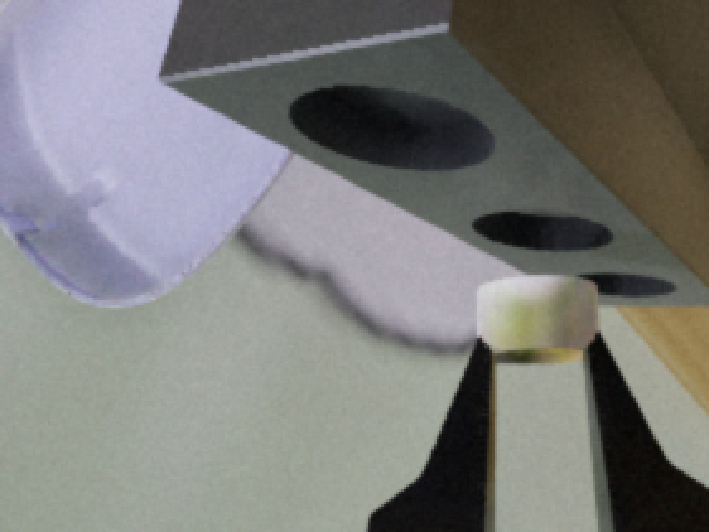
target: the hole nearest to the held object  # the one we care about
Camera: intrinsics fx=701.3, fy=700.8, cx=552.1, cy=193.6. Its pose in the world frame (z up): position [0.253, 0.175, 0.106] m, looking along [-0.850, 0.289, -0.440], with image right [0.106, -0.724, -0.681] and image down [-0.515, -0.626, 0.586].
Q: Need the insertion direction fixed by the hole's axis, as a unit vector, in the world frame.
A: [0.22, 0.63, -0.75]
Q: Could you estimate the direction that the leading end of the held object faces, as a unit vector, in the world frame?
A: [0.18, 0.72, -0.67]
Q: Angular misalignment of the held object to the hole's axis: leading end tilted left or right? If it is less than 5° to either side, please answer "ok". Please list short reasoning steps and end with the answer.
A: Leading end at (537, 289)
10 mm back along its center line: (539, 351)
If it were straight, that would be at (531, 351)
The difference has a component of 7.5 px right
At about 6.27 px/mm, that's 7.5 / 6.27 = 1.2 mm
Its rear end leans asin(1.2 / 10) = 7° that way, so its leading end points left
So: Left
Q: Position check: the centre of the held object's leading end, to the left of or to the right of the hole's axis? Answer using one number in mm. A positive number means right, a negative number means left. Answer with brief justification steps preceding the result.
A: Leading end at (537, 289), hole at (542, 232)
Gap along the axis ≈ 9.6 mm
Pushed straight in, it lands at (542, 233)
Its miss has a component of 0.4 px left
Scale that way ≈ 5.94 px/mm
Offset = 0.4 / 5.94 = 0.1 mm
So: -0.1
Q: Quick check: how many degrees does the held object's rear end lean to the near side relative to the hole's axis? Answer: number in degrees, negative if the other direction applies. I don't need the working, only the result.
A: 2
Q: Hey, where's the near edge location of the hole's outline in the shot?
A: (544, 211)
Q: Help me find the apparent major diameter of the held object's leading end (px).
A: 119
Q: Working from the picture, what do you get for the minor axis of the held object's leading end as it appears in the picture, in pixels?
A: 26
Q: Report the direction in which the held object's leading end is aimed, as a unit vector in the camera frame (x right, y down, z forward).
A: [-0.04, -0.94, 0.35]
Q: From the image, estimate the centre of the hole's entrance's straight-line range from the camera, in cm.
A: 11.8 cm
